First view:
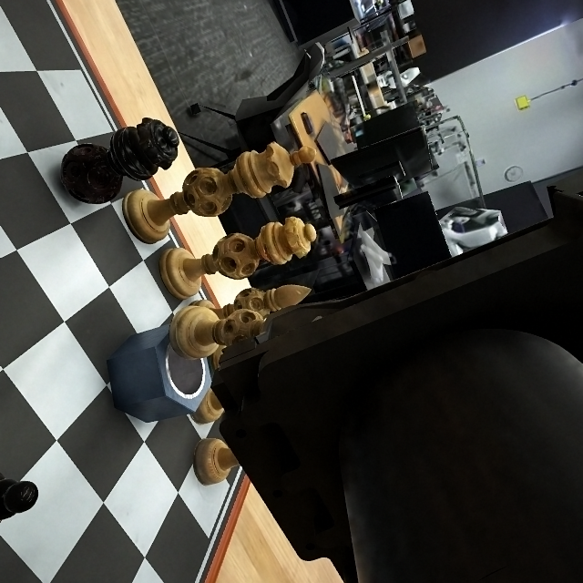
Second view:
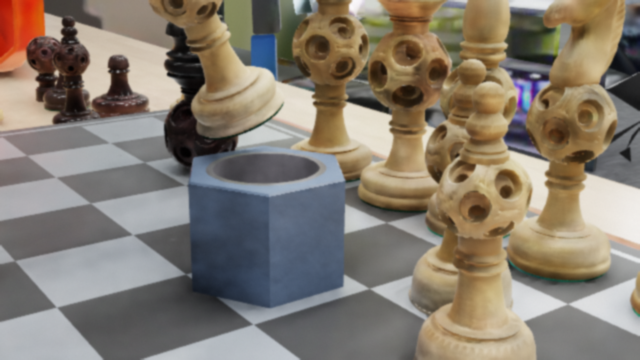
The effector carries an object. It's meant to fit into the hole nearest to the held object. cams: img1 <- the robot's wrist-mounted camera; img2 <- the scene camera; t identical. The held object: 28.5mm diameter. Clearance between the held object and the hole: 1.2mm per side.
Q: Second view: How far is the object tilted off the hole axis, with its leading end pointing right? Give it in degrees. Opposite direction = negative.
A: 20
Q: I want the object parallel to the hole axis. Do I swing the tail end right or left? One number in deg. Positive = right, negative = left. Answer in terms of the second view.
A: 20
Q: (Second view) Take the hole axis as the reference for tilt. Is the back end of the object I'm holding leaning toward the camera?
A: Yes.
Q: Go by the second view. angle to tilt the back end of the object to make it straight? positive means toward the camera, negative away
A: -12°
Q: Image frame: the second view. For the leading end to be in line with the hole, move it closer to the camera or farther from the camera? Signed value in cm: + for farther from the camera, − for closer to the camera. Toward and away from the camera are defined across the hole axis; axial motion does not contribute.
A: -1.60
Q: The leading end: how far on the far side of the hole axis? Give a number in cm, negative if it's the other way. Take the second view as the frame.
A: 1.60
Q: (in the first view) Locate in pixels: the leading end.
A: [191, 332]
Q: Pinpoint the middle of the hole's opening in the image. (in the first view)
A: [186, 366]
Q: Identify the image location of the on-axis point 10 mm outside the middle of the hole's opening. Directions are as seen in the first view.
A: [201, 362]
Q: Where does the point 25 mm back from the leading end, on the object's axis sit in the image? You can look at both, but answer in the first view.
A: [221, 331]
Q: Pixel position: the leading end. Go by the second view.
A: [241, 114]
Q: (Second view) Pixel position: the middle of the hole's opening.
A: [266, 167]
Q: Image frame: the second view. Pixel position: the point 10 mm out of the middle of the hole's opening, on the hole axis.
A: [265, 134]
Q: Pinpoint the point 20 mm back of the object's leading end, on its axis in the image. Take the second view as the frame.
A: [216, 56]
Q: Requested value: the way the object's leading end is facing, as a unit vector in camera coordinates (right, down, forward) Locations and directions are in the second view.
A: [0.32, 0.81, 0.49]
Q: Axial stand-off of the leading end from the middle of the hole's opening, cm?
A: 1.22 cm
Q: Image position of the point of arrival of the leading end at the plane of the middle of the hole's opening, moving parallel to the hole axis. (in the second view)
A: [242, 153]
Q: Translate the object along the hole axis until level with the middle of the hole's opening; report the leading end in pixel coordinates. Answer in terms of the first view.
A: [172, 338]
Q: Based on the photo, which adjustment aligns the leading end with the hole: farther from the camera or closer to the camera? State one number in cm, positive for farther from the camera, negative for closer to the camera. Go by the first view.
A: 0.54
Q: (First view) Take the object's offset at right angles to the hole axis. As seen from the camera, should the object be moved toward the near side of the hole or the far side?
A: far
